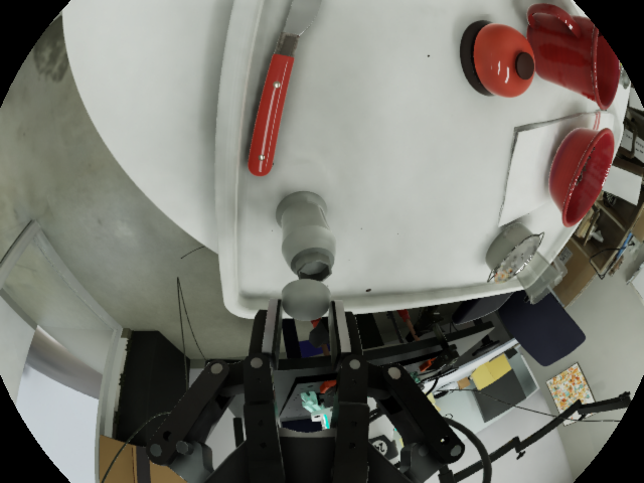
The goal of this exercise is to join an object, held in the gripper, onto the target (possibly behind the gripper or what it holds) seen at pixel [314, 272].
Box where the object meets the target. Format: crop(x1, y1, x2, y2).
crop(240, 220, 350, 330)
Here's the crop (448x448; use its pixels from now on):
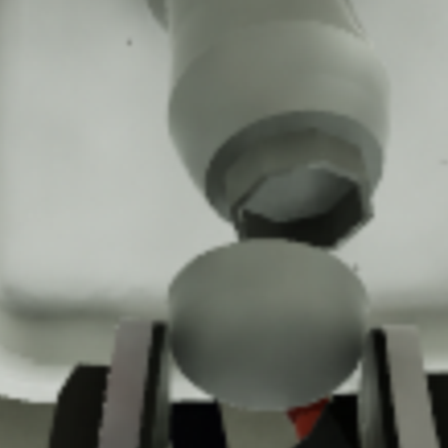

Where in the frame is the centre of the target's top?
(303, 213)

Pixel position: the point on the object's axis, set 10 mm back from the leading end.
(266, 362)

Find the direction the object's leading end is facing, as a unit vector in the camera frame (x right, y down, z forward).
[-0.04, -0.60, 0.80]

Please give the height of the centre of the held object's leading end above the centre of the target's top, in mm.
16.3 mm

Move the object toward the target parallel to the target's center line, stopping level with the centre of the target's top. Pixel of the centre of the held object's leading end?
(252, 226)

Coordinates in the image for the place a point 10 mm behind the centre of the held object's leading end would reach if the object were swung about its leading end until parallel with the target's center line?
(278, 365)

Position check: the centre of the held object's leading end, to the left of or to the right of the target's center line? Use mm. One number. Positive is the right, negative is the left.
-8.3

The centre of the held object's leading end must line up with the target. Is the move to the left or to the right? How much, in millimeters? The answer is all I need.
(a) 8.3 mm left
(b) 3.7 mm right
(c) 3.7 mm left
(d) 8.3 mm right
d

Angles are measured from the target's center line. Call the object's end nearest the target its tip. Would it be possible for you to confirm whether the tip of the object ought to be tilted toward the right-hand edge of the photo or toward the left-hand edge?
It ought to be tilted toward the left-hand edge.

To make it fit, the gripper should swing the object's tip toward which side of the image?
Left

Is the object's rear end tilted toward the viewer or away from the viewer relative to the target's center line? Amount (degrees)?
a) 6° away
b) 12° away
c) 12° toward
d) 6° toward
d

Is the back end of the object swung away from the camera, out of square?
No

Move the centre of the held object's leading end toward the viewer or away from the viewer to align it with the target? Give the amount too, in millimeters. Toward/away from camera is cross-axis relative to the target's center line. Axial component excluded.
Toward, 0.6 mm
